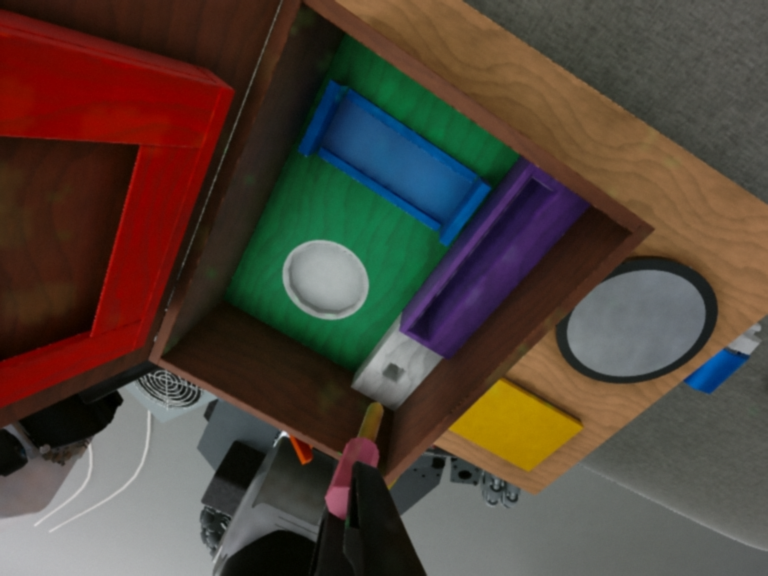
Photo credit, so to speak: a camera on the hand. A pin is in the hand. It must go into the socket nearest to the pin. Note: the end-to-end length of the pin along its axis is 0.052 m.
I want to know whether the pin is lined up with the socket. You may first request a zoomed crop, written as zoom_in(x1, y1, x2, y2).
zoom_in(310, 330, 470, 490)
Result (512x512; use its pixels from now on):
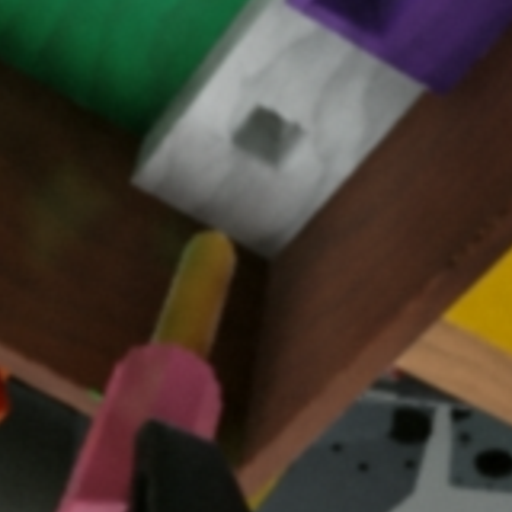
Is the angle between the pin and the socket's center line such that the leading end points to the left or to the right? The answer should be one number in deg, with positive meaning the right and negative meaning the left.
+3
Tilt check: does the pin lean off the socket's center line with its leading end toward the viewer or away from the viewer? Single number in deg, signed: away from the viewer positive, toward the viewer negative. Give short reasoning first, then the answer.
If it were straight, the pin would be seen about 45° from end-on
It's seen about 32° from end-on
Its rear end leans 45 - 32 = 13° toward the viewer, so its leading end points away from the viewer
Final answer: +13
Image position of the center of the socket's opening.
(268, 137)
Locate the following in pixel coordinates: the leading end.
(214, 242)
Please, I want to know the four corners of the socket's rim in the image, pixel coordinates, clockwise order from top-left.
(259, 104), (308, 133), (277, 169), (229, 141)
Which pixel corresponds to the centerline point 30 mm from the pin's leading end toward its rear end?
(165, 393)
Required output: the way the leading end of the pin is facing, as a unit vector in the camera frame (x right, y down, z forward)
[0.16, -0.24, 0.96]
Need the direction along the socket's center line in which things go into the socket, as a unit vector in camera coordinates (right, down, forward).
[0.13, -0.45, 0.88]
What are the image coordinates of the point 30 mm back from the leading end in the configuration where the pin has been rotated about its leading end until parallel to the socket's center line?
(173, 445)
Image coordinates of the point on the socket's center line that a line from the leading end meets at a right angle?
(250, 248)
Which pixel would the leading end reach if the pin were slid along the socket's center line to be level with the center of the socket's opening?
(237, 131)
